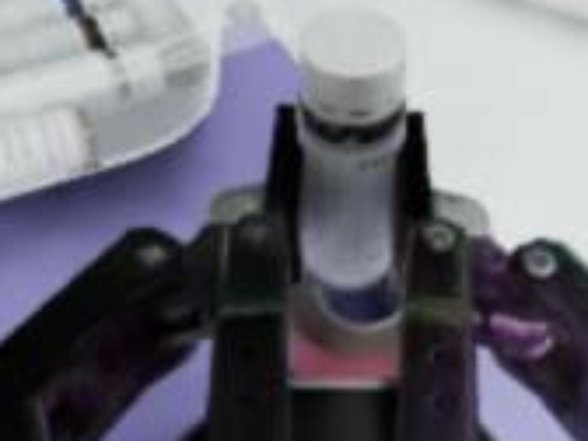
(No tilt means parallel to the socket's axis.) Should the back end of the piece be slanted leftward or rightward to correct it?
It should be slanted rightward.
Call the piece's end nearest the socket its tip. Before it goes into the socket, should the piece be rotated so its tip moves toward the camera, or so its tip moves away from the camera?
It should be rotated so its tip moves toward the camera.
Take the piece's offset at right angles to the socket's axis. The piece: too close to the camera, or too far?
Too close
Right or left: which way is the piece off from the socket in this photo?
It's off to the left.
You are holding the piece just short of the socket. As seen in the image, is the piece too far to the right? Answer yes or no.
No
